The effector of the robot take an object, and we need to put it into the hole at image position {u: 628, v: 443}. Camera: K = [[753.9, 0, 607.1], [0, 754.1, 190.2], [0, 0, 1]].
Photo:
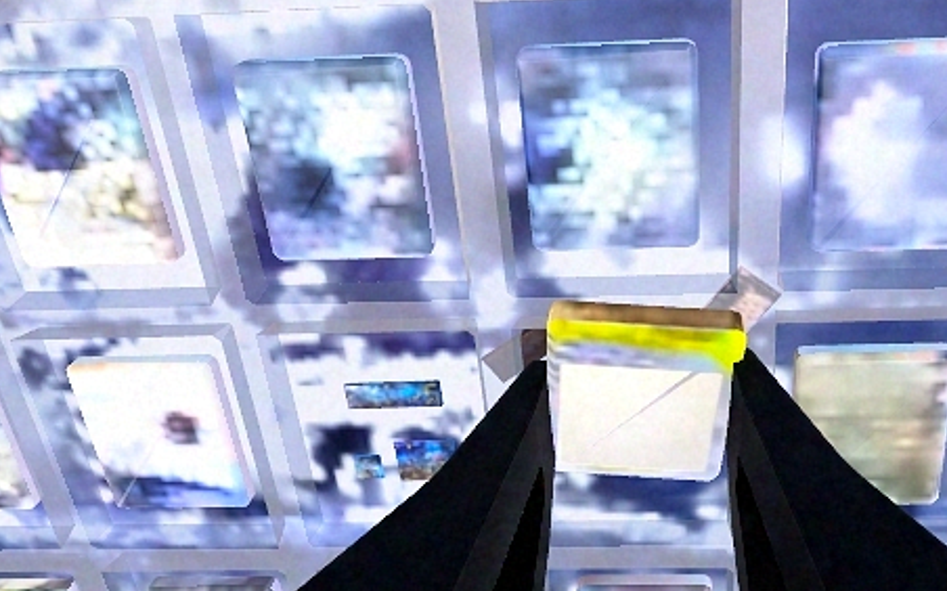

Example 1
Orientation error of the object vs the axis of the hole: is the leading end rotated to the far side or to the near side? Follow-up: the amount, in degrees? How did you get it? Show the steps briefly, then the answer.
If it were straight, the object would be seen about 36° from end-on
It's seen about 49° from end-on
Its rear end leans 49 - 36 = 13° to the far side, so its leading end points to the near side
Final answer: 13° to the near side
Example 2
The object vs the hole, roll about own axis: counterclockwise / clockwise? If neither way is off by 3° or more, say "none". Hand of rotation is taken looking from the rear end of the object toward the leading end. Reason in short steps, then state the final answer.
Across its leading end, its midline runs from (550, 376) to (729, 387)
Matched to the hole, that would run from (551, 382) to (729, 381)
So it's rolled about 6° clockwise
Final answer: Clockwise
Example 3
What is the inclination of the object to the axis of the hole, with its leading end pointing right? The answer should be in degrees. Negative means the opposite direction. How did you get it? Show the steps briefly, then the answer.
Leading end at (639, 381)
10 mm back along its center line: (639, 439)
If it were straight, that would be at (639, 426)
The difference has a component of 0.6 px left
At about 7.4 px/mm, that's 0.6 / 7.4 = 0.1 mm
Its rear end leans asin(0.1 / 10) = 1° that way, so its leading end points right
Final answer: +1
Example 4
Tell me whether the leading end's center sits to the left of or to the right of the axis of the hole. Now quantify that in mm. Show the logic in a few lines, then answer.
Leading end at (639, 381), hole at (628, 443)
Gap along the axis ≈ 11.7 mm
Pushed straight in, it lands at (639, 338)
Its miss has a component of 9.7 px right
Scale that way ≈ 6.01 px/mm
Offset = 9.7 / 6.01 = 1.6 mm
Final answer: 1.6 mm right
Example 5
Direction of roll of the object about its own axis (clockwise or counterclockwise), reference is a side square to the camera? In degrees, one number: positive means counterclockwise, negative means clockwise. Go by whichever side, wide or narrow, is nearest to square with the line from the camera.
-3
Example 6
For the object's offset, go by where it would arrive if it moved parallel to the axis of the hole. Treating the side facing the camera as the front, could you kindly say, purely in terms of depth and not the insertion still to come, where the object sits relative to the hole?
In front of it
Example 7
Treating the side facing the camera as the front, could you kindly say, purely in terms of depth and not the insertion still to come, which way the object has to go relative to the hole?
Toward the back
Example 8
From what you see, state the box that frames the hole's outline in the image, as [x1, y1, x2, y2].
[510, 323, 738, 546]
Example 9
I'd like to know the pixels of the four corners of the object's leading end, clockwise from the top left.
(550, 295), (745, 306), (715, 455), (550, 444)
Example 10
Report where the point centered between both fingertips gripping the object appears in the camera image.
(639, 384)
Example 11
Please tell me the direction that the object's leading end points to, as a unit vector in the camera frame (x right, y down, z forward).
[0.04, -0.57, 0.82]
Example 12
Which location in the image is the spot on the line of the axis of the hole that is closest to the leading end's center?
(627, 493)
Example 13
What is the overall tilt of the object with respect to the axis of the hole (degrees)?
13
